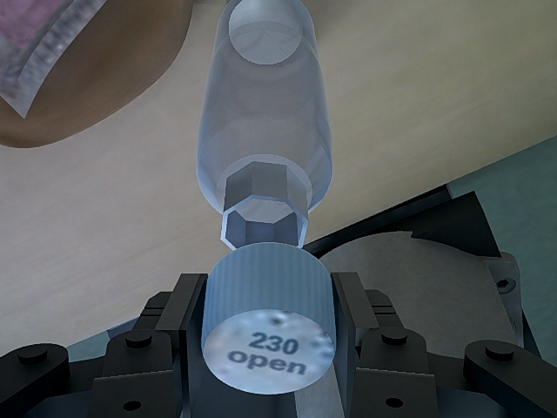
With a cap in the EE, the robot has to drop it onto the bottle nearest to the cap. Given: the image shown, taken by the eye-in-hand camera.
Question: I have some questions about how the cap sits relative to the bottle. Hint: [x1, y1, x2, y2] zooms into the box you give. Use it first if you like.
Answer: [120, 100, 410, 390]
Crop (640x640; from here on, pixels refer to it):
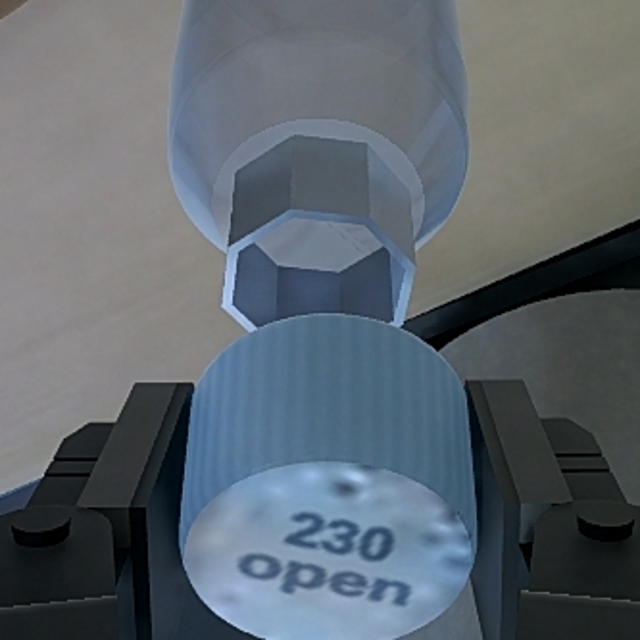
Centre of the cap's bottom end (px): (330,416)
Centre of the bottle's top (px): (317,287)
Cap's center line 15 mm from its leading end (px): (328,510)
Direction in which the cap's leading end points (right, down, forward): [0.00, -0.60, 0.80]
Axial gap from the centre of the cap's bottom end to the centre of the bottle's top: 3.04 cm
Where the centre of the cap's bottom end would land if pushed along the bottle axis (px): (329,259)
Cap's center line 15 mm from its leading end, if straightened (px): (330,512)
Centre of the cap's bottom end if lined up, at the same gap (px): (316,444)

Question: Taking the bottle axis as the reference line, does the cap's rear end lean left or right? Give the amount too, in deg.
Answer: 1° left

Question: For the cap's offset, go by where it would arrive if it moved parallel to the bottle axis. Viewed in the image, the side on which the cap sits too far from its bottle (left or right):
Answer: Right

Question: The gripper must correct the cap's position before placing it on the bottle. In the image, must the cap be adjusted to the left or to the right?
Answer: To the left

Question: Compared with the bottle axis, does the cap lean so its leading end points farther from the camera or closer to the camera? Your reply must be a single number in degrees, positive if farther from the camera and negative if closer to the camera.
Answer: 1

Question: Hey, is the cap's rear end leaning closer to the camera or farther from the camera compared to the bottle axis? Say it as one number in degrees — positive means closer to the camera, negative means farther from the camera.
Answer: 1

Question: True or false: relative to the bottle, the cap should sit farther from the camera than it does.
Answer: True

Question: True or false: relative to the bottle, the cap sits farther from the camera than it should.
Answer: False
